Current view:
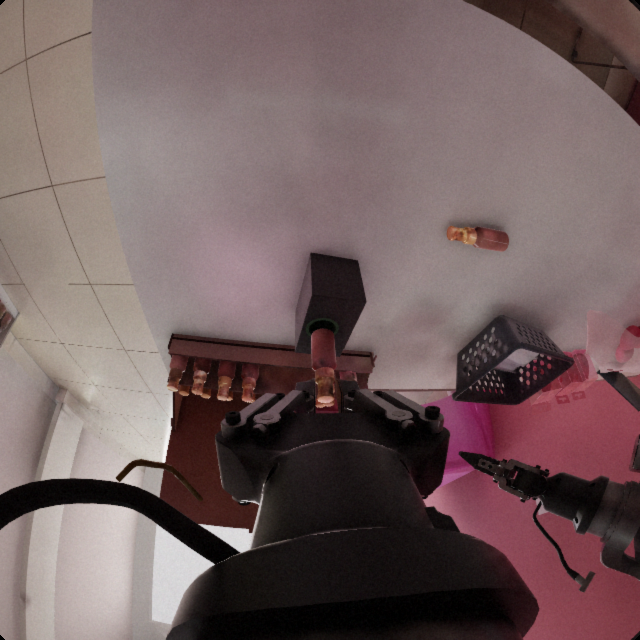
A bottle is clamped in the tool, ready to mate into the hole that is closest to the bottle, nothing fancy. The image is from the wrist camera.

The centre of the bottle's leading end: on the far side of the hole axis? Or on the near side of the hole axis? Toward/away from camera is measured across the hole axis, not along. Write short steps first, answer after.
Leading end at [322, 334], hole at [322, 329]
Gap along the axis ≈ 4.0 mm
Pushed straight in, it lands at [322, 330]
Its miss has a component of 1.5 px to the far side
Scale that way ≈ 0.77 px/mm
Offset = 1.5 / 0.77 = 1.9 mm
=> far side
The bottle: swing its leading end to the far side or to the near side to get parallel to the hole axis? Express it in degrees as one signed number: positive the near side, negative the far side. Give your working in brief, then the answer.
Leading end at [322, 334]
50 mm back along its center line: [325, 389]
If it were straight, that would be at [325, 388]
The difference has a component of 1.5 px to the far side
At about 0.65 px/mm, that's 1.5 / 0.65 = 2.3 mm
Its rear end leans asin(2.3 / 50) = 3° that way, so its leading end points to the near side
=> -3
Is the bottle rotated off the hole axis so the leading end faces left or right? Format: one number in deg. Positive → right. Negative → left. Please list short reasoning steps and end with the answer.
Leading end at [322, 334]
50 mm back along its center line: [325, 389]
If it were straight, that would be at [325, 388]
The difference has a component of 0.1 px right
At about 1.38 px/mm, that's 0.1 / 1.38 = 0.1 mm
Its rear end leans asin(0.1 / 50) = 0° that way
=> 0
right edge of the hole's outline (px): [335, 328]
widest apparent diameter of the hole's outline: 27 px
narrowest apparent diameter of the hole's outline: 17 px
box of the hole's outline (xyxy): [308, 320, 335, 337]
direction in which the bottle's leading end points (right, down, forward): [-0.04, -0.78, 0.62]
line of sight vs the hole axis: 51°
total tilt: 3°
